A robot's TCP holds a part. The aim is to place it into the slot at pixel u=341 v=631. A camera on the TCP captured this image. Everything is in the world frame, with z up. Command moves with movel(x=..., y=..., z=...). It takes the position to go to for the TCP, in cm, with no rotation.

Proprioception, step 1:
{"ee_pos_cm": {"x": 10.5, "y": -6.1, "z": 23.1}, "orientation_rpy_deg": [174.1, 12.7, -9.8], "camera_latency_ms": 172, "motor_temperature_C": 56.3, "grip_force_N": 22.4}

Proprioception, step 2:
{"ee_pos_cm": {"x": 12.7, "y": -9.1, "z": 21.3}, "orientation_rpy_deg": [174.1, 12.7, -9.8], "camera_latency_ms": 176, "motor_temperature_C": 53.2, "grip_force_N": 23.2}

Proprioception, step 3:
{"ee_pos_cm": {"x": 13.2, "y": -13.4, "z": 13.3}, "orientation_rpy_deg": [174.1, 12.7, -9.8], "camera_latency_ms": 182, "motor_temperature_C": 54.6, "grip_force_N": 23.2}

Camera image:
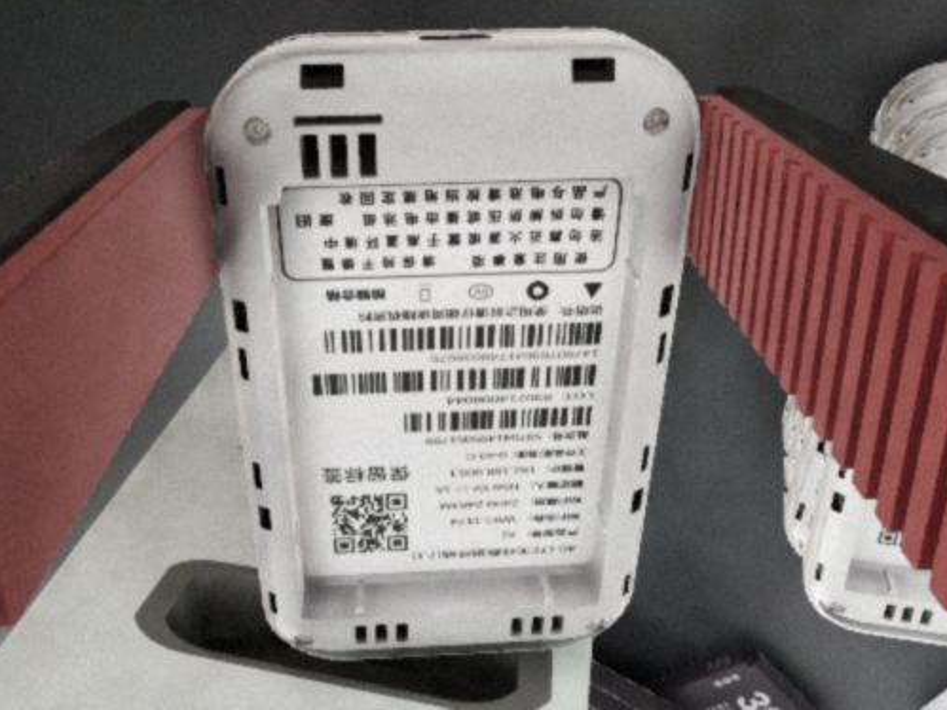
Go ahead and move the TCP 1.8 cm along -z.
movel(x=13.2, y=-13.4, z=11.5)
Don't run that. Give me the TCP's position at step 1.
{"x": 10.5, "y": -6.1, "z": 23.1}
